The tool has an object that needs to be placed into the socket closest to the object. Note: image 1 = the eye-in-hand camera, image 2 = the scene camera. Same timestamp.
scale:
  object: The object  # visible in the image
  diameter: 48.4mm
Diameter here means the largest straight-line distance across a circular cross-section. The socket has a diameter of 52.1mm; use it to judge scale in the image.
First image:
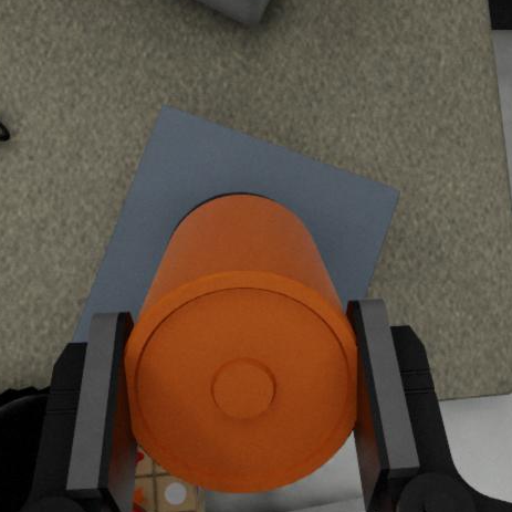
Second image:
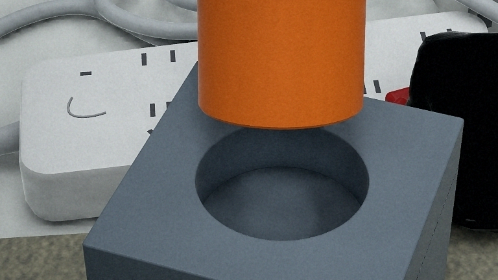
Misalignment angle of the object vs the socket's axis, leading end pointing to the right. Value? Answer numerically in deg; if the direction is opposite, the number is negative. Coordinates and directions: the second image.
0
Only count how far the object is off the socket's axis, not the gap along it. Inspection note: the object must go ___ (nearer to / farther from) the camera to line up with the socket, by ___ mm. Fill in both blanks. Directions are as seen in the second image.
Nearer to, 4.7 mm
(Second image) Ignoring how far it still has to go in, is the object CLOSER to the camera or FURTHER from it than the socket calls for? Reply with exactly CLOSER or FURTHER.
FURTHER
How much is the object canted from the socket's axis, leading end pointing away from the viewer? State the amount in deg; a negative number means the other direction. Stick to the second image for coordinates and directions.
-23
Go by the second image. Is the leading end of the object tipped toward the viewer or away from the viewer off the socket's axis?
Toward
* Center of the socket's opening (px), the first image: [240, 265]
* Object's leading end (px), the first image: [242, 270]
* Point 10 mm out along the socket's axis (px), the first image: [240, 262]
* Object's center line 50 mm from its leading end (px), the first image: [243, 331]
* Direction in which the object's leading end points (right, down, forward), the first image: [-0.07, -0.31, 0.95]
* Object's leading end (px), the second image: [280, 104]
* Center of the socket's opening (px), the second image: [282, 178]
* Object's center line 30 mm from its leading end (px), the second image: [281, 4]
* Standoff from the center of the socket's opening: 25.1 mm
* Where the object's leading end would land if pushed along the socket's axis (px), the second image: [280, 167]
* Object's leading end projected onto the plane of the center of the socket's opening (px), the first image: [241, 279]
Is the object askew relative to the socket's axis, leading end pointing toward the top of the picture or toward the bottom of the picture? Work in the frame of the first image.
Up
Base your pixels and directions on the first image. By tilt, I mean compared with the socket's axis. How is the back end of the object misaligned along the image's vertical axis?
Tilted down
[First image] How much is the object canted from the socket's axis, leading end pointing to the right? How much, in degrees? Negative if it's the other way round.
0
